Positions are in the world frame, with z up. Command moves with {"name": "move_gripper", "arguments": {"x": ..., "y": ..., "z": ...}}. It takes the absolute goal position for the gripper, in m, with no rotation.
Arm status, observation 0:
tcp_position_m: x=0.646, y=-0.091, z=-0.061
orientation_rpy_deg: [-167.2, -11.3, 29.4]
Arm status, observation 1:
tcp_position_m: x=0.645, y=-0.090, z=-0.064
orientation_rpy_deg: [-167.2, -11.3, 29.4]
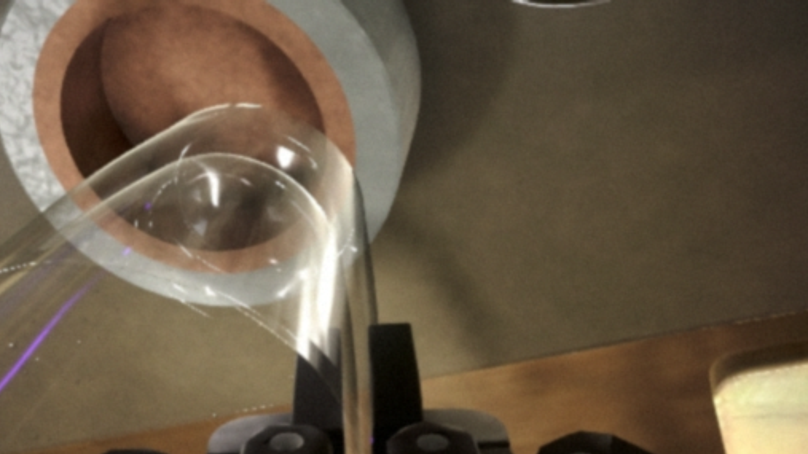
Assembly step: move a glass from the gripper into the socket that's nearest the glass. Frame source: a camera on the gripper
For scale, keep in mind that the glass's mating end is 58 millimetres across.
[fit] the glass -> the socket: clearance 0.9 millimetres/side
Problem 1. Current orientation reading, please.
[-167.2, -11.3, 29.4]

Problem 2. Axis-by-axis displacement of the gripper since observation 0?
x=-0.001, y=0.001, z=-0.003

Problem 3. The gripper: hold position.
{"name": "move_gripper", "arguments": {"x": 0.645, "y": -0.090, "z": -0.064}}
